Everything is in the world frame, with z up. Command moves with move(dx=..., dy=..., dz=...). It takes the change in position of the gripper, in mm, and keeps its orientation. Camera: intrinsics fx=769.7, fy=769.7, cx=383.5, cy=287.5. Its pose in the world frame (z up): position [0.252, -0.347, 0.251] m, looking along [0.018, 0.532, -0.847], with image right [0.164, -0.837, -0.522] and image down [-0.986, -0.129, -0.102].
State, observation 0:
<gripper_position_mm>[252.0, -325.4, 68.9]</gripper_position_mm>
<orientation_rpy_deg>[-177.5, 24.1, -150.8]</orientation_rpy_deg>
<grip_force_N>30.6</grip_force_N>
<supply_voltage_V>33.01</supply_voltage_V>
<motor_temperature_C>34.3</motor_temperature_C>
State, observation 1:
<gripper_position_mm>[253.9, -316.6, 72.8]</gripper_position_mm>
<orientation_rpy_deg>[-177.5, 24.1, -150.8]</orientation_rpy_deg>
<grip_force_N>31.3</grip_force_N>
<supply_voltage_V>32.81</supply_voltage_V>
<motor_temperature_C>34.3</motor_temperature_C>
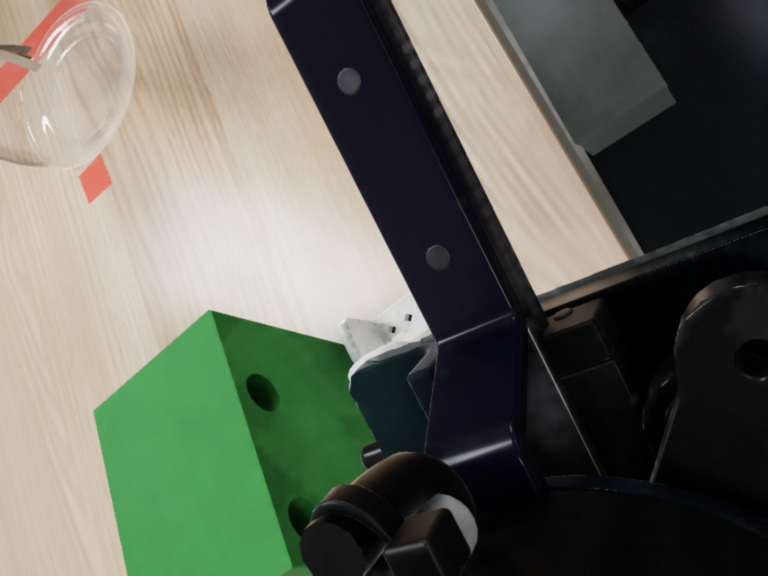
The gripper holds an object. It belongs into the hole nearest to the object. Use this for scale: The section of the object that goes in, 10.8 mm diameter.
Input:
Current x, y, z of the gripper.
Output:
[253.9, -316.6, 72.8]
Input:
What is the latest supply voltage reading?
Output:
32.81 V
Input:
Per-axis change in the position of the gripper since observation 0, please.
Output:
[1.9, 8.8, 3.9]
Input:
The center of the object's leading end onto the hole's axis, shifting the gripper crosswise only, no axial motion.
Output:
move(dx=-2.9, dy=-2.7, dz=-2.8)
